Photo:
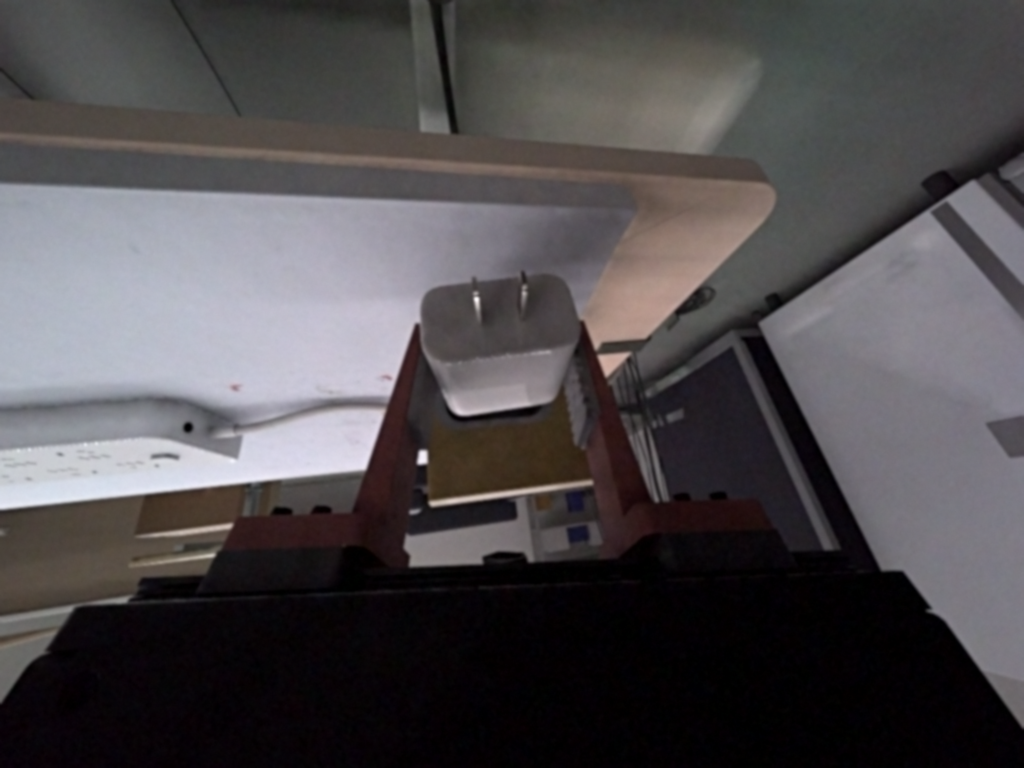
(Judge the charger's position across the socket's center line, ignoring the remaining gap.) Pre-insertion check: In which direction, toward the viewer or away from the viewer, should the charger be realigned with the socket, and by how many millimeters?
Away from the viewer, 8.1 mm
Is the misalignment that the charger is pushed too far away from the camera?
No
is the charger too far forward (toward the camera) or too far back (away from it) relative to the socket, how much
too far forward, 8.1 mm
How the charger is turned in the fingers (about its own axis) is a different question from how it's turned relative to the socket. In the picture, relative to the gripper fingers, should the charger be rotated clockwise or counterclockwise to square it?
It should be rotated clockwise.
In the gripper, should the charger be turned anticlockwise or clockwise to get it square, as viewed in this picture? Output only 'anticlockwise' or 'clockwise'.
clockwise
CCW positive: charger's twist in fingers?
+7.6°
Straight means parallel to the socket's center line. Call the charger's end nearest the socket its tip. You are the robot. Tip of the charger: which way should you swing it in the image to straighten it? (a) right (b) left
b
